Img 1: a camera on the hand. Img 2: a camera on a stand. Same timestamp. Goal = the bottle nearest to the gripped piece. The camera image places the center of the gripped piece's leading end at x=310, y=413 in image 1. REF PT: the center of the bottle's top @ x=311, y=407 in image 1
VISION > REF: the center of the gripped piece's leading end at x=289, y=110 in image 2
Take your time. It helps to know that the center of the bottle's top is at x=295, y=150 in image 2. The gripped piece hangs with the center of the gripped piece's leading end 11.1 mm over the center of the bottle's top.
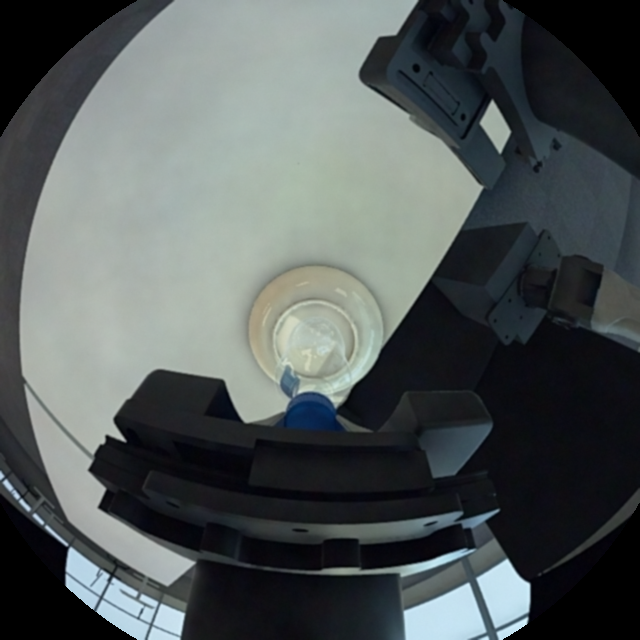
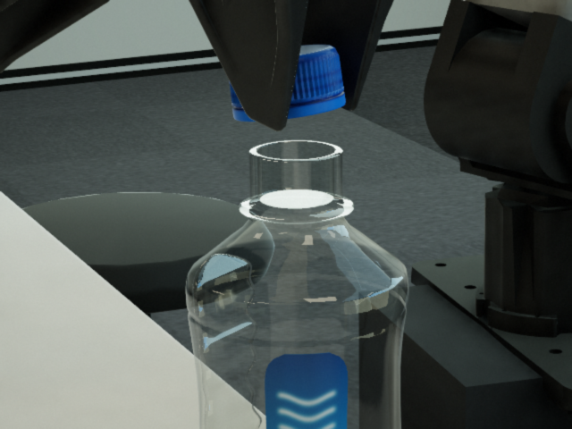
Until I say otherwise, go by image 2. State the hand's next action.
Swing the gripped piece's rear end 7.0° to the right and 4.4° toward the viewer, pivoting on its leading end. Move the gripped piece 1.6 mm to the right and 1.6 mm toward the viewer. Then slide it straight on.
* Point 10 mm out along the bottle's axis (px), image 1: x=310, y=415
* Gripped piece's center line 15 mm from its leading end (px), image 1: x=309, y=425
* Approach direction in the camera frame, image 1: [0.01, -0.24, 0.97]
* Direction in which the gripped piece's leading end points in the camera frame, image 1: [0.01, -0.10, 1.00]
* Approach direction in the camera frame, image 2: [0.01, 0.96, 0.27]
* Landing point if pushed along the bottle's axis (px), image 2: x=290, y=148
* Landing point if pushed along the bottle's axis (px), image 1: x=311, y=404
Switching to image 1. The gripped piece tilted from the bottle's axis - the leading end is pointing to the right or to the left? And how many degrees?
Right, 0.8°
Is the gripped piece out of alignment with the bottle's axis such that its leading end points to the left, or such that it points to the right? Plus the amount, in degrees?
Right, 0.8°
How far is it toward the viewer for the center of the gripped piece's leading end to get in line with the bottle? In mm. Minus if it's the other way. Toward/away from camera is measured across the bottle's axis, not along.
-2.2
